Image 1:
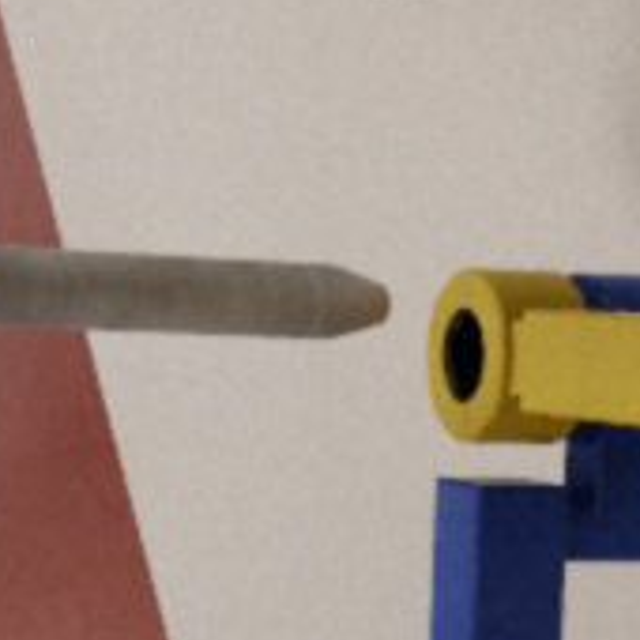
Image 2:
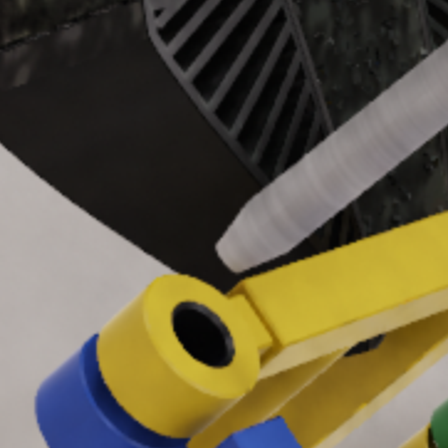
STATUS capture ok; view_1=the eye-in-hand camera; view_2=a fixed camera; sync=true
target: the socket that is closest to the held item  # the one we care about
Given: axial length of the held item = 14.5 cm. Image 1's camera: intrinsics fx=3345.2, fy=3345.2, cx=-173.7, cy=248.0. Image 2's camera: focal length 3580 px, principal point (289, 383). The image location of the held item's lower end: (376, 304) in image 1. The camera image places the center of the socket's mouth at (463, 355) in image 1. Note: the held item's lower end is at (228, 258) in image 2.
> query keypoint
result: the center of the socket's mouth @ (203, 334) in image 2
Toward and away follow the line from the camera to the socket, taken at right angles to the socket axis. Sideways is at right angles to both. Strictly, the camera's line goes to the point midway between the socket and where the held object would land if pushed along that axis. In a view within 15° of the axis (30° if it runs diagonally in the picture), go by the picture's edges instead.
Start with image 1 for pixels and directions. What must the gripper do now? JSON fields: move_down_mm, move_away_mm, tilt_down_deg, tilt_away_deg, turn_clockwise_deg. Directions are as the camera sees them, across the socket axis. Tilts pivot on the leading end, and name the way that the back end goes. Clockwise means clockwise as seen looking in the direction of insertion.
{"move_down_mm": 3.9, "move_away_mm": -0.1, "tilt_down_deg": 1, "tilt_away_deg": 16, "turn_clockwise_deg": 0}
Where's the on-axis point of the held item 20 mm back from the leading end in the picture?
(175, 294)
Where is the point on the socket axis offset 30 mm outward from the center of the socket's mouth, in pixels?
(109, 346)
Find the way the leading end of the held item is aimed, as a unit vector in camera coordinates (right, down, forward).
[0.86, 0.05, 0.52]
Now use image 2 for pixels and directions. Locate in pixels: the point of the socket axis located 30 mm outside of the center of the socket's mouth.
(402, 159)
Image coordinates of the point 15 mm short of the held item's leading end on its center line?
(346, 163)
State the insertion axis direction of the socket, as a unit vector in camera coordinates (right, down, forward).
[-0.62, 0.52, 0.59]
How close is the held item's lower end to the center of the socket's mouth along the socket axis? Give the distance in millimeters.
7.6 mm
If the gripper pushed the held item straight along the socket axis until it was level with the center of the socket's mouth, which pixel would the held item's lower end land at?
(180, 301)
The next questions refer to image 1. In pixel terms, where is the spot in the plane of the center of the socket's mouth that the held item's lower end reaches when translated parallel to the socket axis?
(463, 306)
